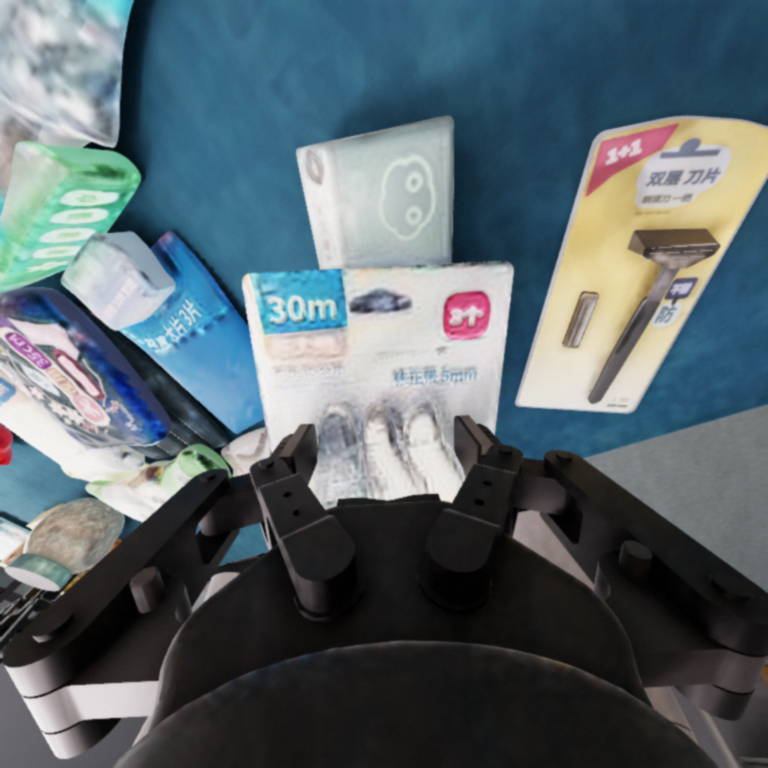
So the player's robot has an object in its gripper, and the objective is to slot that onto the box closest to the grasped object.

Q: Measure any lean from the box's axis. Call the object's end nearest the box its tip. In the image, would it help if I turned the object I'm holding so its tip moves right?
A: Yes

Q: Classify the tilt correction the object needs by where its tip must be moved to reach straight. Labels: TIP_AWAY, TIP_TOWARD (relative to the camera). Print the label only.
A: TIP_TOWARD

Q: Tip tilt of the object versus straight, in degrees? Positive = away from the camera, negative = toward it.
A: +18°

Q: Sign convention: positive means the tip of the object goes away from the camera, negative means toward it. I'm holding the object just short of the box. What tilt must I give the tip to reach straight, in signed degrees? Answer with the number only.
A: -18

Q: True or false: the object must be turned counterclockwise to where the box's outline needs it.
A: True

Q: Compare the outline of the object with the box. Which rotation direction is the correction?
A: Counterclockwise

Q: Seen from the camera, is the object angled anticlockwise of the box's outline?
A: No
